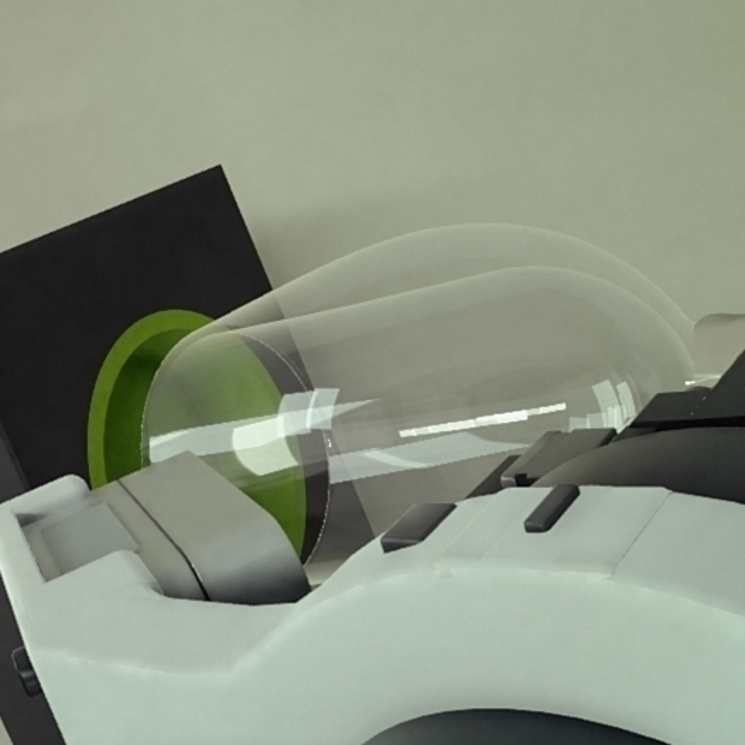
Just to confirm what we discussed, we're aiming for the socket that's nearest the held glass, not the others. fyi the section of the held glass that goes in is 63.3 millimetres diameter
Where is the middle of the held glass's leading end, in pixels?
[243, 460]
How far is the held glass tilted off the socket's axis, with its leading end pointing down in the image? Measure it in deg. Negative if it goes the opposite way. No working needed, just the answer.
-1.7
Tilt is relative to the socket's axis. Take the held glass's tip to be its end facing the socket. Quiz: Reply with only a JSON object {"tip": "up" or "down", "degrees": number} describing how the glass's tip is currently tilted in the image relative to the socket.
{"tip": "up", "degrees": 1.7}
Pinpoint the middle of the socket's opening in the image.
[207, 469]
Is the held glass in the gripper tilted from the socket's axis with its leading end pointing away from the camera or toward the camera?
Away
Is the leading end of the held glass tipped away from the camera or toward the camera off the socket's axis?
Away
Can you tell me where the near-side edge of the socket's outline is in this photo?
[108, 491]
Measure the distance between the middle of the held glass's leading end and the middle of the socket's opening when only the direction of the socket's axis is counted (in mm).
16.4 mm
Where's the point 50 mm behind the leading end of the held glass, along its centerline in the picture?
[447, 423]
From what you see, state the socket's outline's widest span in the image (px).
292 px
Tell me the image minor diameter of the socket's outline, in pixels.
184 px
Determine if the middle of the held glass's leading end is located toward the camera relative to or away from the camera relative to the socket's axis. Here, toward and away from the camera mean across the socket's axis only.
Toward
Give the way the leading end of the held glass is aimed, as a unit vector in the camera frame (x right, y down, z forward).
[-0.70, 0.20, 0.68]
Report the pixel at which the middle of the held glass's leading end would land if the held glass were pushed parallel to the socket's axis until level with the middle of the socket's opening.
[184, 474]
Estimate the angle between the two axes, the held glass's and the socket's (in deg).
5.4°
